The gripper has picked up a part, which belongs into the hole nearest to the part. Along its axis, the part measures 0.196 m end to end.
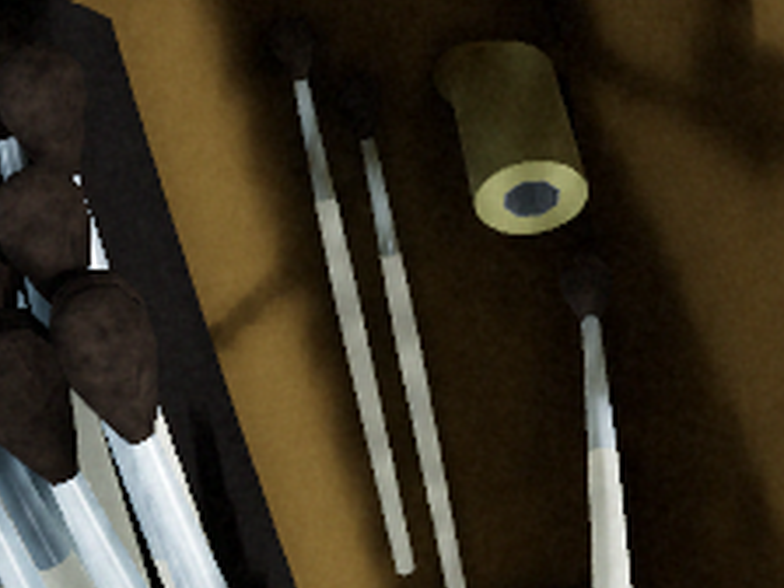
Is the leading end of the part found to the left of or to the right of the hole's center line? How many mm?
Right, 8.9 mm

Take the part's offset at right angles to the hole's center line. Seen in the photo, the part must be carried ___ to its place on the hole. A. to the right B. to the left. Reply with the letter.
B

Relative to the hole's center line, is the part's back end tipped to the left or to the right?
Left

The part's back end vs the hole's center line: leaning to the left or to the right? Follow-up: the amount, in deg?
Left, 6 degrees

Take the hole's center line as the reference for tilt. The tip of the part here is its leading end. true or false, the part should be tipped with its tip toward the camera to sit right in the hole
true

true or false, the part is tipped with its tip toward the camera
false
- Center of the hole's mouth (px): x=531, y=199
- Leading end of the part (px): x=584, y=262
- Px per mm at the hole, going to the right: 4.0
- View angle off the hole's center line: 49 degrees
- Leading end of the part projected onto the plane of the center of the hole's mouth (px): x=566, y=192
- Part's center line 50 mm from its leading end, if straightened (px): x=626, y=438
